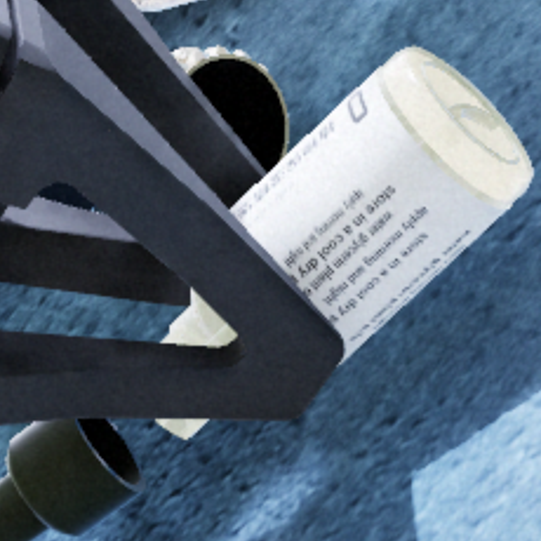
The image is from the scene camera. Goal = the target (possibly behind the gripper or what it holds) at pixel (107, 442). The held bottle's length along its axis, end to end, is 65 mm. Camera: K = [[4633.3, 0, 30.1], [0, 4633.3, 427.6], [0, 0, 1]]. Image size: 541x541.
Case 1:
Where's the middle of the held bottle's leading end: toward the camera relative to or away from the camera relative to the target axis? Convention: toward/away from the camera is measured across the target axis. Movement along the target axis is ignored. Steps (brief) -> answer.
Leading end at [160, 404], target at [107, 442]
Gap along the axis ≈ 11.5 mm
Pushed straight in, it lands at [100, 449]
Its miss has a component of 9.4 px toward the camera
Scale that way ≈ 1.87 px/mm
Offset = 9.4 / 1.87 = 5.0 mm
Answer: toward
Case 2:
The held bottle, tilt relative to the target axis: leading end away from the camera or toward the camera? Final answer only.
away
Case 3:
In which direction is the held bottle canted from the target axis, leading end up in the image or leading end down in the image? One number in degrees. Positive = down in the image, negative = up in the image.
6
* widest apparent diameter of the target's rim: 102 px
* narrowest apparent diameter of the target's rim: 29 px
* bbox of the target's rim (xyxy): [74, 401, 139, 484]
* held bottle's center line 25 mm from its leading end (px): [278, 293]
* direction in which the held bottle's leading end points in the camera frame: [-0.68, 0.65, 0.35]
